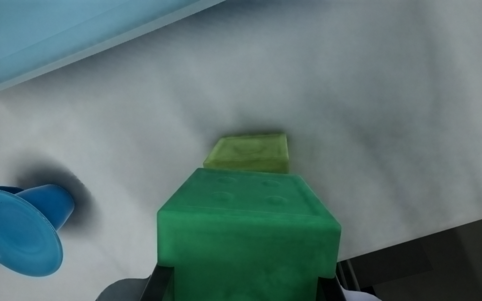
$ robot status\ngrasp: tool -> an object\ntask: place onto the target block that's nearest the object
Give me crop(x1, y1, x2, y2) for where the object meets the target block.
crop(130, 31, 400, 301)
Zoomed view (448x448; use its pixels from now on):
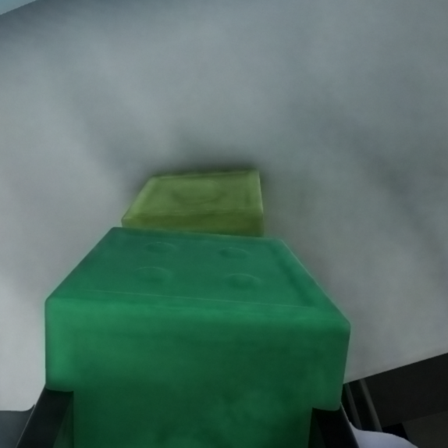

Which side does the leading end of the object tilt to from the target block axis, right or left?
left

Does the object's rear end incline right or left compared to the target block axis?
right

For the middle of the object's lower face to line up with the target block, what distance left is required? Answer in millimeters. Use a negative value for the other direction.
1

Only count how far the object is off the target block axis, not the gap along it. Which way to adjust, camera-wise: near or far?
Far.

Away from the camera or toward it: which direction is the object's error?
Toward the camera.

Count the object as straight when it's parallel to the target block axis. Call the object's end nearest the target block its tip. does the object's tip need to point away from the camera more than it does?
no

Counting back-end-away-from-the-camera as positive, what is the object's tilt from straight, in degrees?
-13 degrees

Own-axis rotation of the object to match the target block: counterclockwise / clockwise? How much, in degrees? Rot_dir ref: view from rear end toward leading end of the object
10° counterclockwise
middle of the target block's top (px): (196, 277)
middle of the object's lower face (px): (191, 311)
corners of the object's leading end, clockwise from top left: (111, 225), (285, 237), (266, 392), (106, 379)
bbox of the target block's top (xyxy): [119, 211, 269, 331]
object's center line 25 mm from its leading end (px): (190, 356)
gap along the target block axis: 27 mm
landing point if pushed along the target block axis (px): (200, 266)
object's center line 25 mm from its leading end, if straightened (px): (179, 373)
